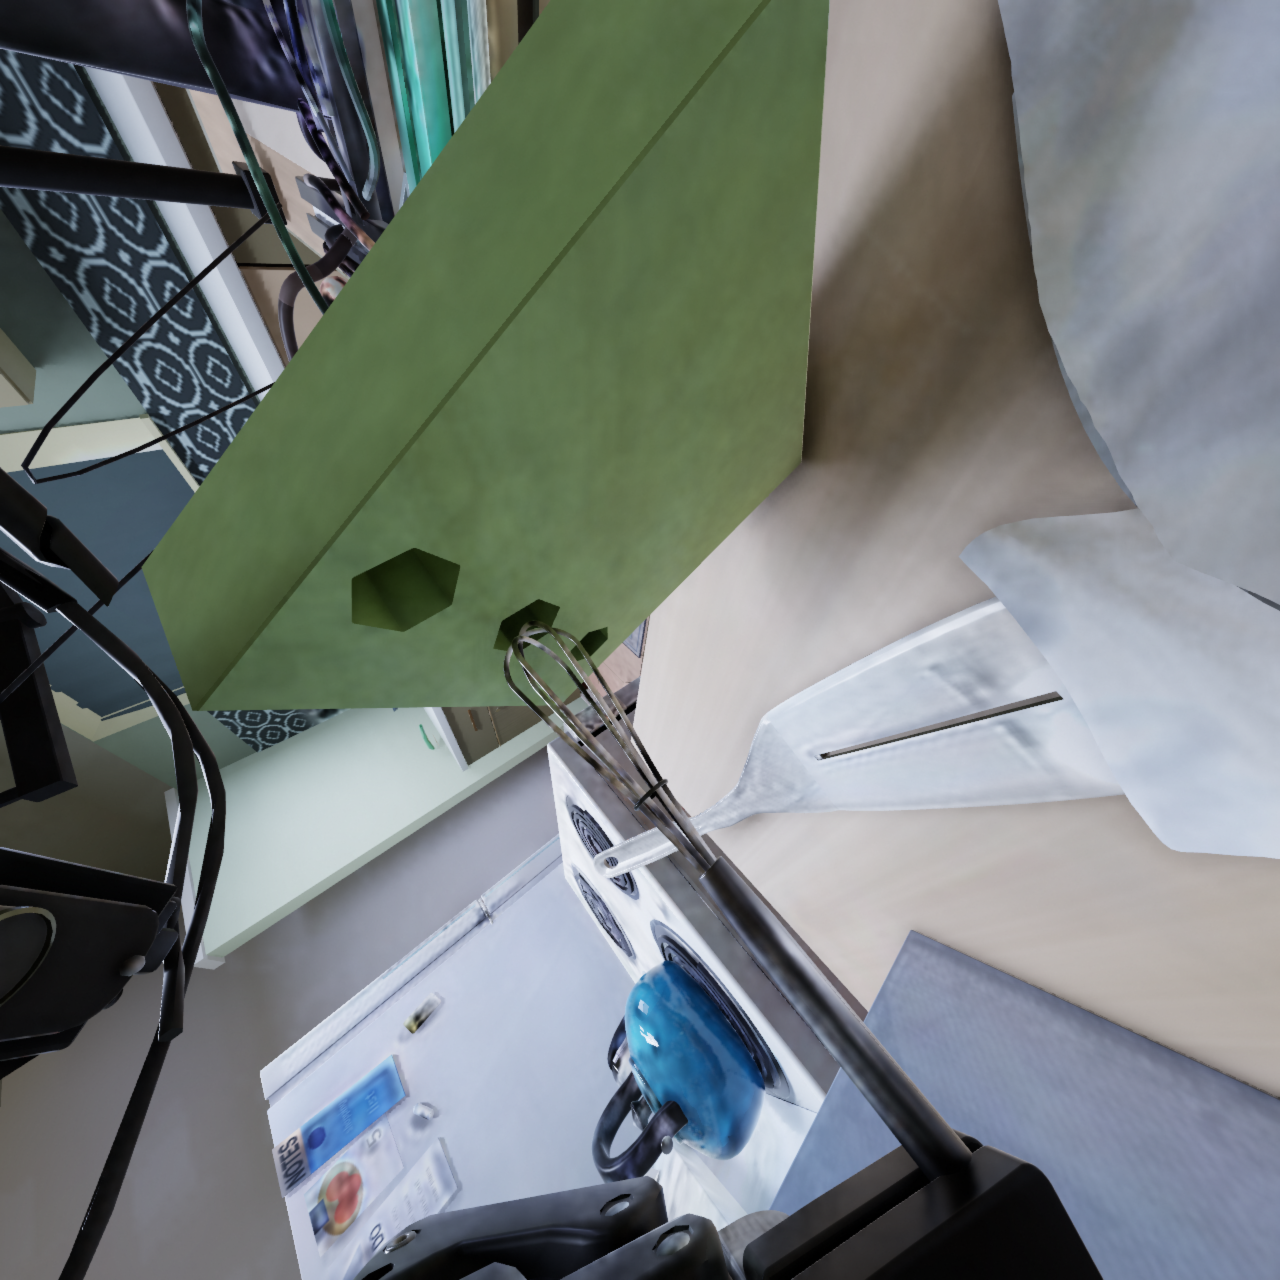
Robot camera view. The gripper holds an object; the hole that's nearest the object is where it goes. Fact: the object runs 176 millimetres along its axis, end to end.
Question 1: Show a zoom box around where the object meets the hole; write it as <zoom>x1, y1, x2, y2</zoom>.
<zoom>370, 530, 710, 870</zoom>
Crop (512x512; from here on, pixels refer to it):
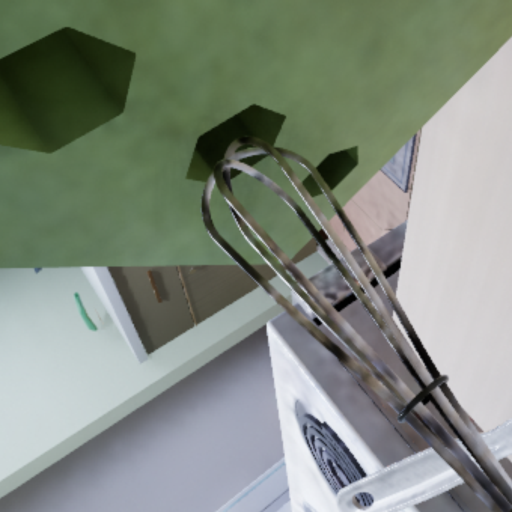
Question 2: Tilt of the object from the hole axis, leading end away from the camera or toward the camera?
Away
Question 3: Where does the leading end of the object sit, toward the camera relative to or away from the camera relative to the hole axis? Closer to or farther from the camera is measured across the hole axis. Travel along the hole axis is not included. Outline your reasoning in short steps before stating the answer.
Leading end at x=226, y=154, hole at x=237, y=146
Gap along the axis ≈ 3.3 mm
Pushed straight in, it lands at x=215, y=139
Its miss has a component of 18.2 px toward the camera
Scale that way ≈ 3.21 px/mm
Offset = 18.2 / 3.21 = 5.7 mm
Answer: Toward
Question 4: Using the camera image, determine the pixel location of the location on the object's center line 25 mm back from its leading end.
x=318, y=268
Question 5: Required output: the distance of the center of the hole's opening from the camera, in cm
10.9 cm
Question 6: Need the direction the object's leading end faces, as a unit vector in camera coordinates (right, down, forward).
[-0.64, -0.67, 0.38]
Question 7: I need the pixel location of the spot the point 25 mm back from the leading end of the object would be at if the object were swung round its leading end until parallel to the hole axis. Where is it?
x=318, y=273
